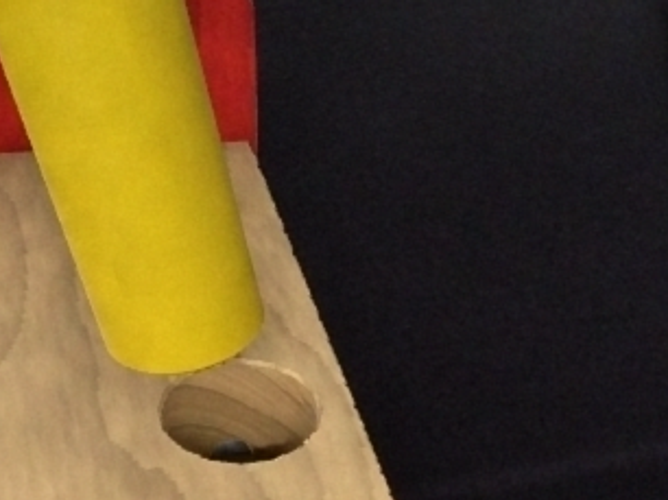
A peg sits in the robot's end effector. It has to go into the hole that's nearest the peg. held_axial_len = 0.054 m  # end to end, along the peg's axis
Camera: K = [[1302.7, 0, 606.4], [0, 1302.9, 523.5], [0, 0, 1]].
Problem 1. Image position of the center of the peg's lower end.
(188, 332)

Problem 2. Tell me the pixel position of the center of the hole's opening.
(241, 409)

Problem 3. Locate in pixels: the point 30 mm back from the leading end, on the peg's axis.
(97, 43)

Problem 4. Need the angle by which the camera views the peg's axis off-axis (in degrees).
56°

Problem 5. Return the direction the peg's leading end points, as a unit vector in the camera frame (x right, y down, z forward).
[0.03, 0.71, 0.70]

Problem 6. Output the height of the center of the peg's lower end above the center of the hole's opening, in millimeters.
10.2 mm

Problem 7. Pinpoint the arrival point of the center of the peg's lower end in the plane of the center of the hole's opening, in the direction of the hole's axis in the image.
(193, 409)

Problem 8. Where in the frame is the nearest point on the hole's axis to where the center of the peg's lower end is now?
(238, 333)

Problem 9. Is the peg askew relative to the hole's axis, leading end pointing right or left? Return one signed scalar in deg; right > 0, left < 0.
+11

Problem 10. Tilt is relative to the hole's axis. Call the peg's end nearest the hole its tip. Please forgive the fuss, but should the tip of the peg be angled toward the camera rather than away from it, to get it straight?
No
